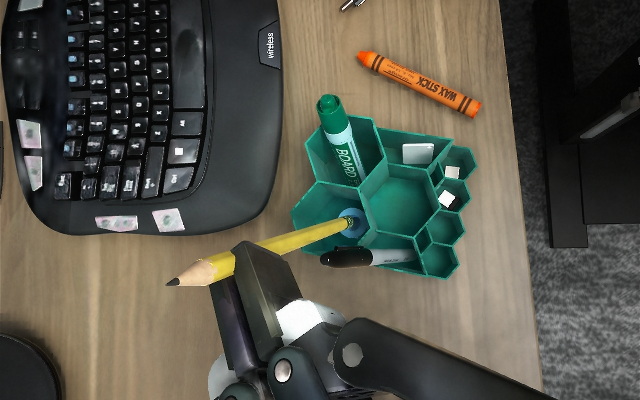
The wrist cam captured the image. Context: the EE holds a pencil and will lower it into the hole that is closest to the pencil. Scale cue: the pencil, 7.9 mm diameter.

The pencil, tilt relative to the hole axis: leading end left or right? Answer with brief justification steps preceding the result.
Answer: Leading end at [347, 221]
50 mm back along its center line: [323, 230]
If it were straight, that would be at [335, 215]
The difference has a component of 12.0 px left
At about 1.97 px/mm, that's 12.0 / 1.97 = 6.1 mm
Its back end leans asin(6.1 / 50) = 7° that way, so its leading end points right
Final answer: Right

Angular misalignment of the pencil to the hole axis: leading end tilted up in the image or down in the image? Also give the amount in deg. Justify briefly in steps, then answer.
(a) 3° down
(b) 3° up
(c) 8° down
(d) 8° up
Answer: Leading end at [347, 221]
50 mm back along its center line: [323, 230]
If it were straight, that would be at [335, 215]
The difference has a component of 14.6 px down in the image
At about 2.0 px/mm, that's 14.6 / 2.0 = 7.3 mm
Its back end leans asin(7.3 / 50) = 8° that way, so its leading end points up in the image
Final answer: d

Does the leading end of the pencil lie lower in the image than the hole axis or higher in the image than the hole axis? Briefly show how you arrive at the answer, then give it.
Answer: Leading end at [347, 221], hole at [352, 222]
Gap along the axis ≈ 91.3 mm
Pushed straight in, it lands at [362, 228]
Its miss has a component of 6.3 px down in the image
Scale that way ≈ 1.25 px/mm
Offset = 6.3 / 1.25 = 5.0 mm
Final answer: Lower
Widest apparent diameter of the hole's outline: 16 px
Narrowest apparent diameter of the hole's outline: 16 px
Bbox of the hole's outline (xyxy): [344, 214, 360, 230]
